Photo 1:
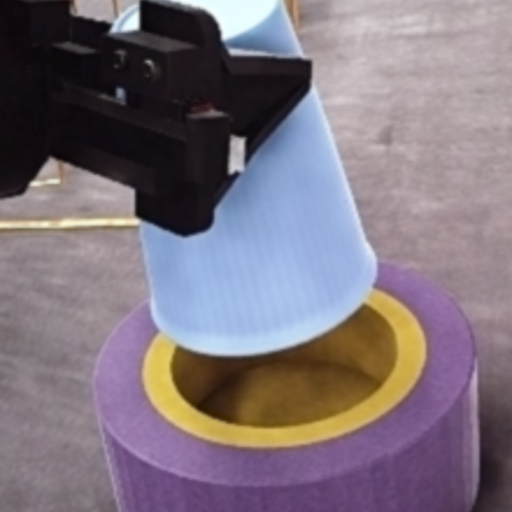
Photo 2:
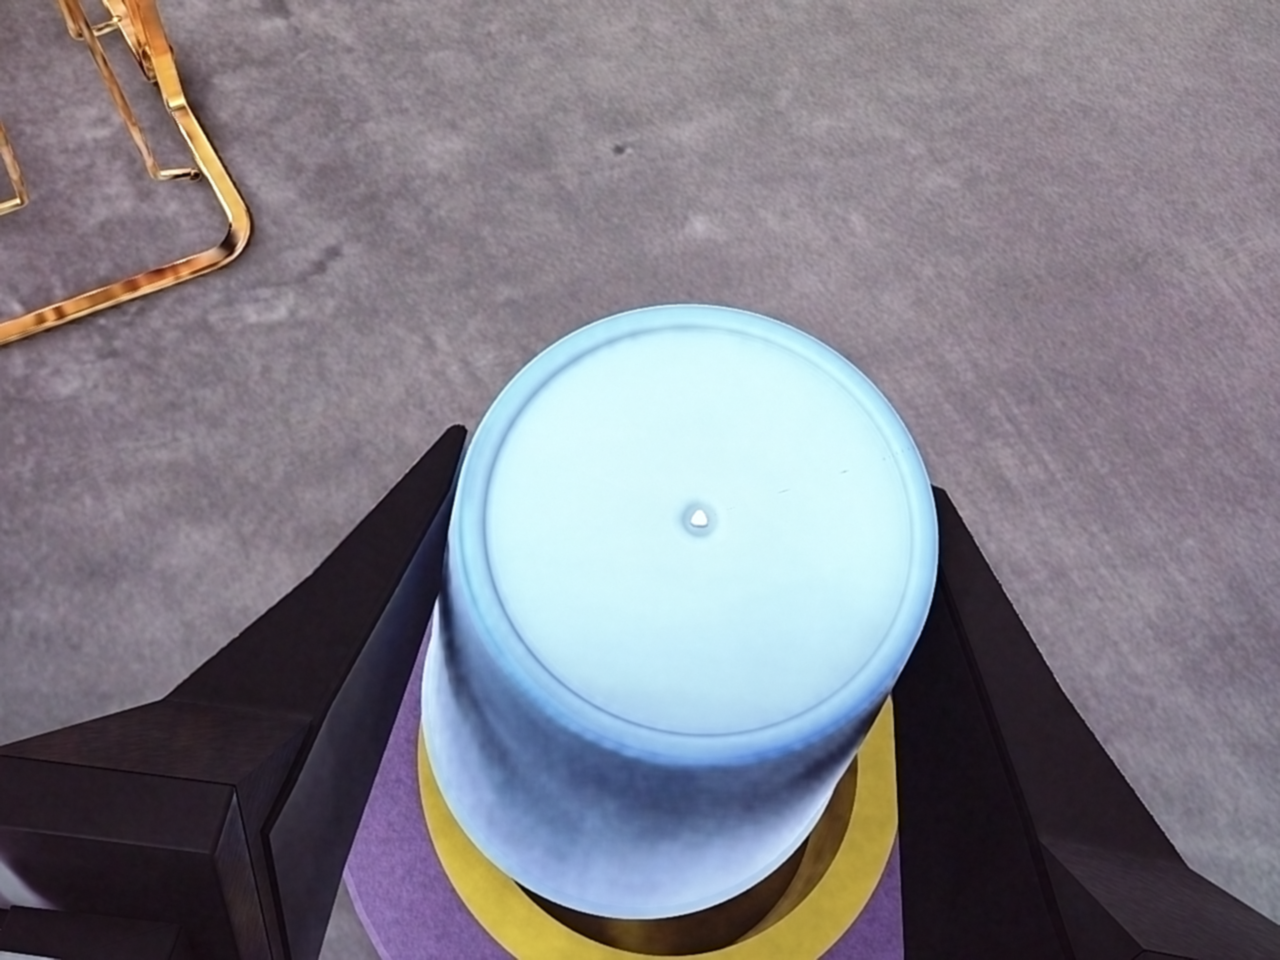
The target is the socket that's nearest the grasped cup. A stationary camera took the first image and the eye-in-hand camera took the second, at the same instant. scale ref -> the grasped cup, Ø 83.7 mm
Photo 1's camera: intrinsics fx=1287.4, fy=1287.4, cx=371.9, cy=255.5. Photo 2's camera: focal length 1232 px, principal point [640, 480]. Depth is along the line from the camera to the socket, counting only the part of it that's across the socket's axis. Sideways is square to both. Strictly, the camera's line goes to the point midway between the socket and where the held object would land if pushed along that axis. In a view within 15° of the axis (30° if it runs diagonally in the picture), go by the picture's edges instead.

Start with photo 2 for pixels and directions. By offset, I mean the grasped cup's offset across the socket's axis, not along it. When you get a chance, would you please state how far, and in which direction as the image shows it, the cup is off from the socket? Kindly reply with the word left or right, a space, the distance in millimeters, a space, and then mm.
left 10.4 mm
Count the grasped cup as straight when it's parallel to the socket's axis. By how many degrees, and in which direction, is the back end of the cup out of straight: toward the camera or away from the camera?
6°, toward the camera
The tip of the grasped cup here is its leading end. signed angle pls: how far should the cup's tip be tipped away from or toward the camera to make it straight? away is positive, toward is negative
-6°
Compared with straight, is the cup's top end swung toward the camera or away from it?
The top end is swung toward the camera.
